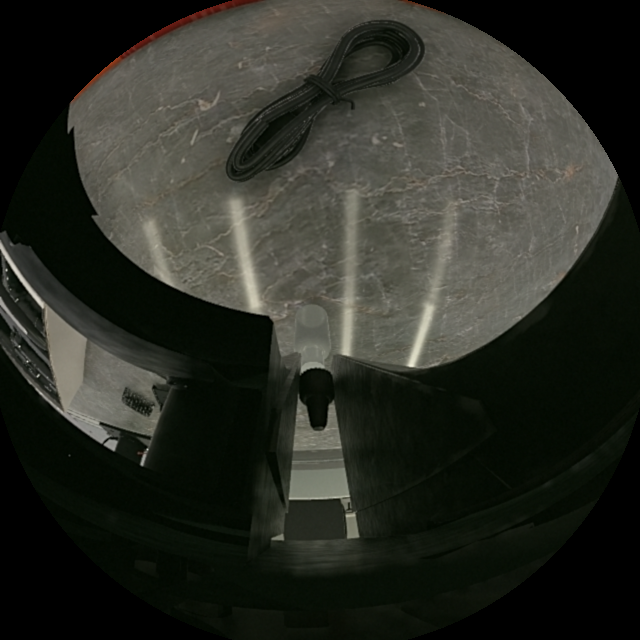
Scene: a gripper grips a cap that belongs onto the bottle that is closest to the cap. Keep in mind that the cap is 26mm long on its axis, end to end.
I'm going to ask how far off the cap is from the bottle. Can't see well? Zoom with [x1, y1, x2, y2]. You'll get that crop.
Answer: [270, 330, 390, 450]
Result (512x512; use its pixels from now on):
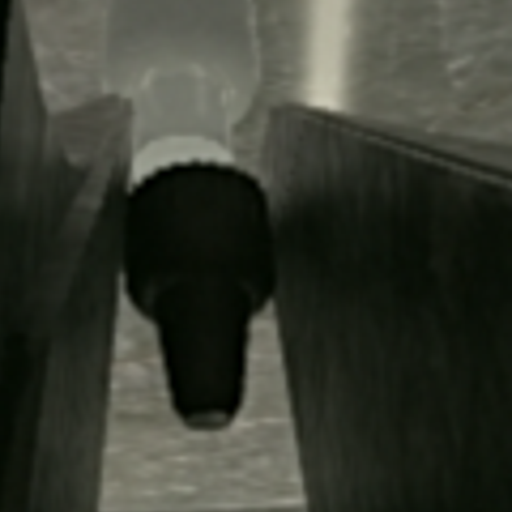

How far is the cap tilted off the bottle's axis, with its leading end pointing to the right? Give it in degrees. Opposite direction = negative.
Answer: -1

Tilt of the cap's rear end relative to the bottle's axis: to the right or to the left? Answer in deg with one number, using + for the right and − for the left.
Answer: 1

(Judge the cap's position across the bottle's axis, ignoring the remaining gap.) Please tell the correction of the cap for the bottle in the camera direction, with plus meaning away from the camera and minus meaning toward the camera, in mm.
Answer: +4 mm

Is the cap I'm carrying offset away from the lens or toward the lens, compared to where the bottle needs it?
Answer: It's offset toward the lens.

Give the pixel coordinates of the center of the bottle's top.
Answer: (183, 168)

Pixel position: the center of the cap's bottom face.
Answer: (196, 204)

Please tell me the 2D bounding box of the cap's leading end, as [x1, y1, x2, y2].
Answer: [124, 158, 268, 245]

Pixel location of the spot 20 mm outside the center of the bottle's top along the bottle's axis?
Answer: (187, 317)

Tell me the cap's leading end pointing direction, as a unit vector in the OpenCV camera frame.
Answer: [-0.05, -0.62, 0.78]

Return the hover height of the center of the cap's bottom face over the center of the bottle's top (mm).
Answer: 9 mm

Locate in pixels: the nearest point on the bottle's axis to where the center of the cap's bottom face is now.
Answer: (185, 229)

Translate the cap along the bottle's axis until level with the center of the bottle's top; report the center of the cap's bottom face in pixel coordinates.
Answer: (194, 143)
